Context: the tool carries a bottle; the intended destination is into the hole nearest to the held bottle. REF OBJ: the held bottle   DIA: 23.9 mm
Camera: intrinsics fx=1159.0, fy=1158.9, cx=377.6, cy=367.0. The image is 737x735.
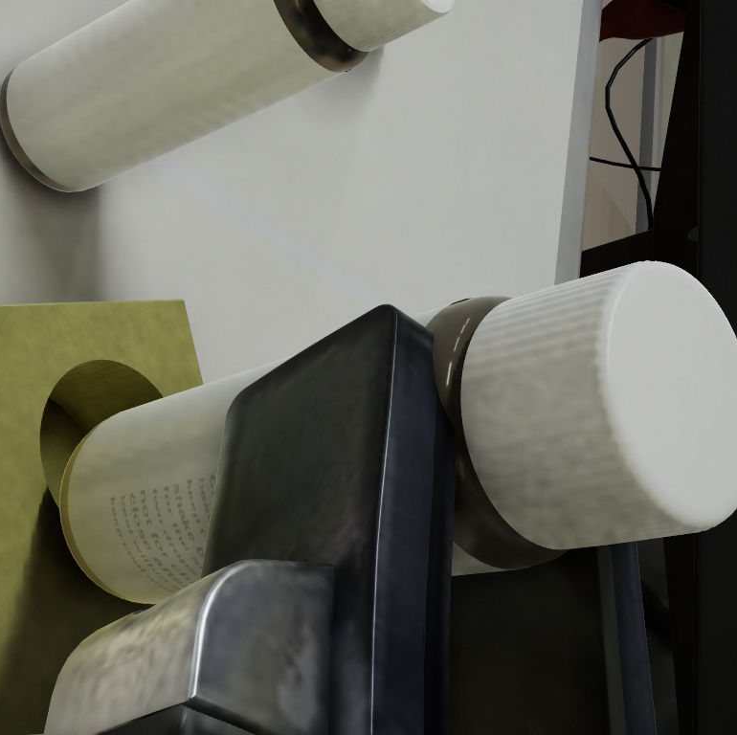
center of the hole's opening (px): (117, 454)
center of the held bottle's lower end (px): (141, 507)
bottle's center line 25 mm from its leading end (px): (264, 481)
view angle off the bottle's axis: 32°
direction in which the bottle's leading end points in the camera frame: [-0.68, 0.20, 0.71]
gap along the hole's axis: 0.005 m
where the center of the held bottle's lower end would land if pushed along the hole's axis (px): (114, 513)
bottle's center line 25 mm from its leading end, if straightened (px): (299, 469)
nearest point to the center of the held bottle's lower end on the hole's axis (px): (143, 447)

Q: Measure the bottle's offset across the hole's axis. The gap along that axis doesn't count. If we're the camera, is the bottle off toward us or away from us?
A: toward us

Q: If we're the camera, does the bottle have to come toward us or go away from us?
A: away from us

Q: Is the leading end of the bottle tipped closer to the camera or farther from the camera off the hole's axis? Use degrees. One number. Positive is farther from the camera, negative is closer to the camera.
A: 13

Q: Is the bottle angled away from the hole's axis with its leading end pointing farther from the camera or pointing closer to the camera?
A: farther
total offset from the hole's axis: 0.008 m
